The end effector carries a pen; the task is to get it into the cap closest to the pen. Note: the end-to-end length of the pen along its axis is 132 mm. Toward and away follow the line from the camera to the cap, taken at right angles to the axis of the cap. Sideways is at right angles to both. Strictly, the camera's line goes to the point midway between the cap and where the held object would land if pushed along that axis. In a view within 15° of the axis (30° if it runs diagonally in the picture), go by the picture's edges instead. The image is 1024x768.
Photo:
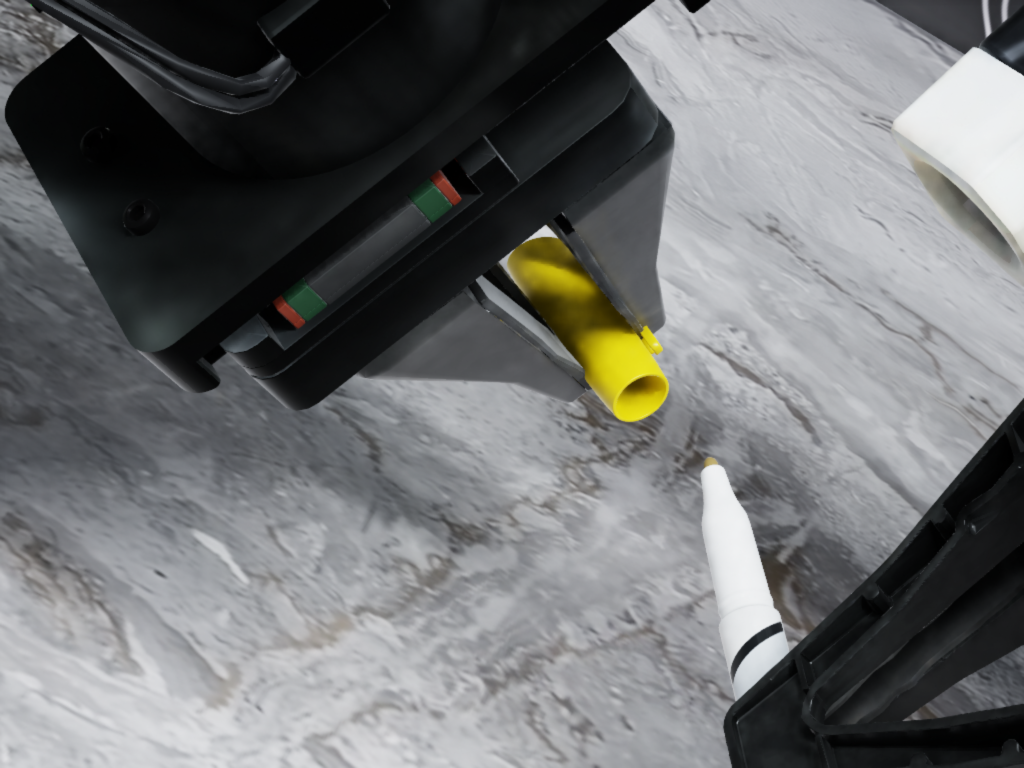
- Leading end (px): (709, 457)
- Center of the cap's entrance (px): (641, 397)
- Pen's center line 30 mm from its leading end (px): (746, 609)
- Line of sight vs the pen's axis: 56°
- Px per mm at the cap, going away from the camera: 3.6
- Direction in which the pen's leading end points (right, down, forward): [-0.15, -0.79, 0.59]
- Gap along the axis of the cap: 18 mm
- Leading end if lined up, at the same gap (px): (690, 464)
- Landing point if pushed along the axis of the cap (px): (659, 391)
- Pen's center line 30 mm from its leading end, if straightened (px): (799, 579)

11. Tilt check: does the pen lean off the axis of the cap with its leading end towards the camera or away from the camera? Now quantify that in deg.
Towards, 1°

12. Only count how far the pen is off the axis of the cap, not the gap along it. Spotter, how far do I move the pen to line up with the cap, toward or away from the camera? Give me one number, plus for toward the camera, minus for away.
+2 mm
